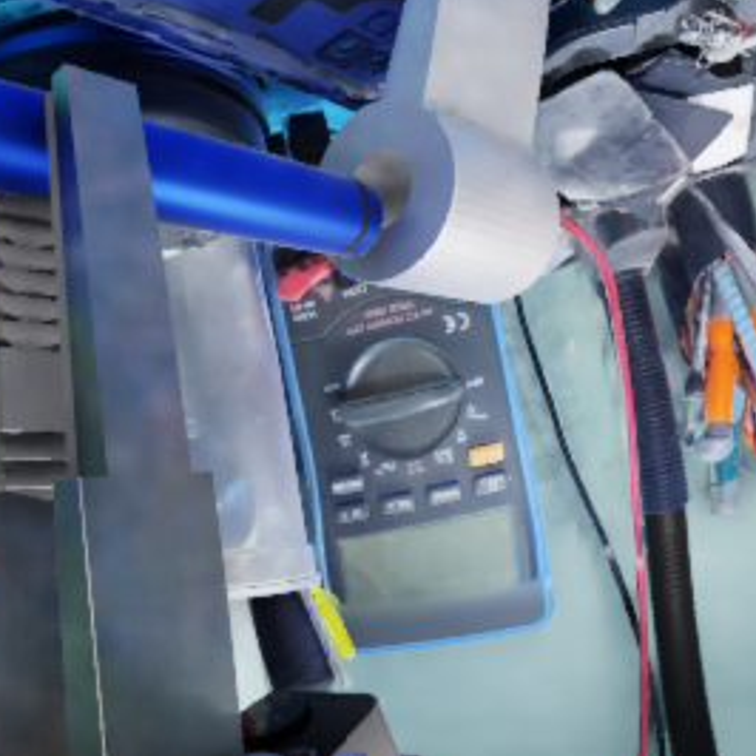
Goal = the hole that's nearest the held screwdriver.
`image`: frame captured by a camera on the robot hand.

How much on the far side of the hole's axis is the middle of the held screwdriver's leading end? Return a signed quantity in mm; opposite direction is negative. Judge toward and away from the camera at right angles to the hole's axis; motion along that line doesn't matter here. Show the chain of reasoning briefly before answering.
Leading end at (356, 219), hole at (379, 188)
Gap along the axis ≈ 3.2 mm
Pushed straight in, it lands at (366, 221)
Its miss has a component of 4.2 px farther from the camera
Scale that way ≈ 3.48 px/mm
Offset = 4.2 / 3.48 = 1.2 mm
Answer: 1.2
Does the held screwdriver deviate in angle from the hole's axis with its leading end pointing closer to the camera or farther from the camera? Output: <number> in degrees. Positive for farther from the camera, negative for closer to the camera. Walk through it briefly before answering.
Leading end at (356, 219)
50 mm back along its center line: (177, 177)
If it were straight, that would be at (167, 171)
The difference has a component of 10.5 px closer to the camera
At about 3.31 px/mm, that's 10.5 / 3.31 = 3.2 mm
Its rear end leans asin(3.2 / 50) = 4° that way, so its leading end points farther from the camera
Answer: 4
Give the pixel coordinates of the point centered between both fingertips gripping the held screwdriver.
(49, 126)
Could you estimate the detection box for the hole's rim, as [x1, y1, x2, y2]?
[349, 148, 411, 228]
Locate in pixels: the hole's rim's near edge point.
(409, 196)
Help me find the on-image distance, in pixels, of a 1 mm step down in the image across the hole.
4.7
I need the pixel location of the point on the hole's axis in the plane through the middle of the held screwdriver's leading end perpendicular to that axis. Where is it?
(370, 185)
